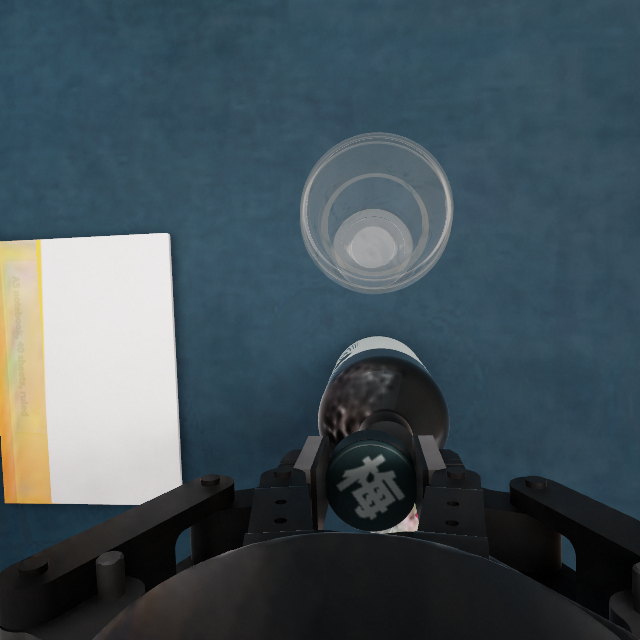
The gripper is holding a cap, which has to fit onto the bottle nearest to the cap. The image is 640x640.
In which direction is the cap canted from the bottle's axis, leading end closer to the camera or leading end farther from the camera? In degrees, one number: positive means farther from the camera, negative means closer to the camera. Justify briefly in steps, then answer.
If it were straight, the cap would be seen about 19° from end-on
It's seen about 18° from end-on
Its rear end leans 19 - 18 = 1° closer to the camera, so its leading end points farther from the camera
So: 1
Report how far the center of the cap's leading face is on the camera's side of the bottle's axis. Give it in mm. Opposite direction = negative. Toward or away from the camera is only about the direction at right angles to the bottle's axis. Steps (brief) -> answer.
Leading end at [371, 471], bottle at [386, 450]
Gap along the axis ≈ 32.6 mm
Pushed straight on, it lands at [370, 445]
Its miss has a component of 5.6 px closer to the camera
Scale that way ≈ 2.44 px/mm
Offset = 5.6 / 2.44 = 2.3 mm
So: 2.3
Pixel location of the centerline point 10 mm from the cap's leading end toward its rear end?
[370, 481]
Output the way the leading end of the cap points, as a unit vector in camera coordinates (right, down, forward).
[0.10, -0.03, 0.99]
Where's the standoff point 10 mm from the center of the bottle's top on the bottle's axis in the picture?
[387, 457]
